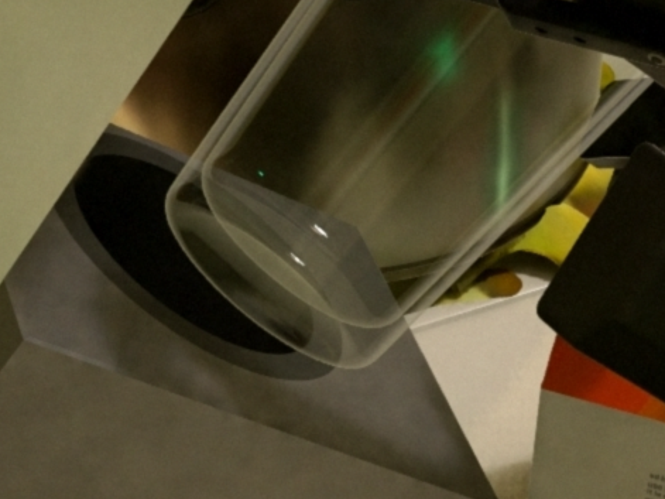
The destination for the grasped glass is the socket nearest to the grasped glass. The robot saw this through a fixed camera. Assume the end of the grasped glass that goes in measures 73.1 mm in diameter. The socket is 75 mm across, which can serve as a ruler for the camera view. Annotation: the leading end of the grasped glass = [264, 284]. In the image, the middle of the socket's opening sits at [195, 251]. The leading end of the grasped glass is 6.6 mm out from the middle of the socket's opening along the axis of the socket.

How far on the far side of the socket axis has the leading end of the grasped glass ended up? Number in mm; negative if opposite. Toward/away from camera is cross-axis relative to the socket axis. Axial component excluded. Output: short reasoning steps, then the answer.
Leading end at [264, 284], socket at [195, 251]
Gap along the axis ≈ 6.6 mm
Pushed straight in, it lands at [249, 302]
Its miss has a component of 6.6 px to the near side
Scale that way ≈ 1.56 px/mm
Offset = 6.6 / 1.56 = 4.2 mm
Final answer: -4.2

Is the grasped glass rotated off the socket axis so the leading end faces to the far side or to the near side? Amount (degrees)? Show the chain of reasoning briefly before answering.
If it were straight, the grasped glass would be seen about 67° from end-on
It's seen about 73° from end-on
Its tail end leans 73 - 67 = 6° to the far side, so its leading end points to the near side
Final answer: near side, 6 degrees

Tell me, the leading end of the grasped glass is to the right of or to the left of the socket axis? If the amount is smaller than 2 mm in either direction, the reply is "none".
right

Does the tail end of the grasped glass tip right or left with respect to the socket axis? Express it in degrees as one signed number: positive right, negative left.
+1

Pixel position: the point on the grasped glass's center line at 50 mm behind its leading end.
[386, 137]

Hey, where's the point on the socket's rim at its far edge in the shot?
[230, 209]

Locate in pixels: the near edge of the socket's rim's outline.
[156, 298]

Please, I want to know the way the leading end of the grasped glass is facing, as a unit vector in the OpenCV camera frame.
[-0.61, 0.74, 0.28]
